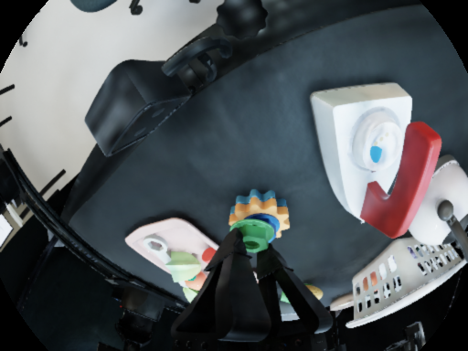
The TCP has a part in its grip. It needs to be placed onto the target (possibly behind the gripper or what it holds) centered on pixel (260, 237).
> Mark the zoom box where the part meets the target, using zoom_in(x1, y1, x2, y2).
zoom_in(210, 170, 310, 270)
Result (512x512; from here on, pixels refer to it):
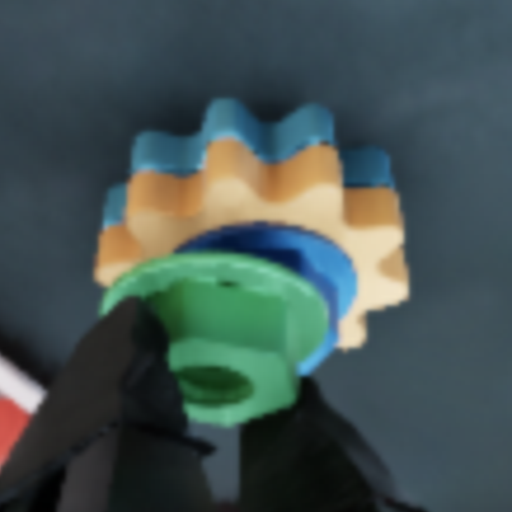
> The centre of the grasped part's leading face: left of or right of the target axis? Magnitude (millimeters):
left, 7 mm
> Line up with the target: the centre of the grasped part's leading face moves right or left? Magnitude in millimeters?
right, 7 mm
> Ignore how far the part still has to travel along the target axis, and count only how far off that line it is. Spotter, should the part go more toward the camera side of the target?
No
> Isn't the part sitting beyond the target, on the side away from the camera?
No
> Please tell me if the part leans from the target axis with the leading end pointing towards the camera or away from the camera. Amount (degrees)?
towards, 4°
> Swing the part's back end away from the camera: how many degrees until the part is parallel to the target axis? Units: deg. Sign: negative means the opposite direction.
-4
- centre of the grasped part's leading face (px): (214, 315)
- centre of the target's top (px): (258, 346)
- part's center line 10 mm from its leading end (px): (210, 372)
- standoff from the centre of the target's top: 2 mm
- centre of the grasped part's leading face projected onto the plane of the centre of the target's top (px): (215, 307)
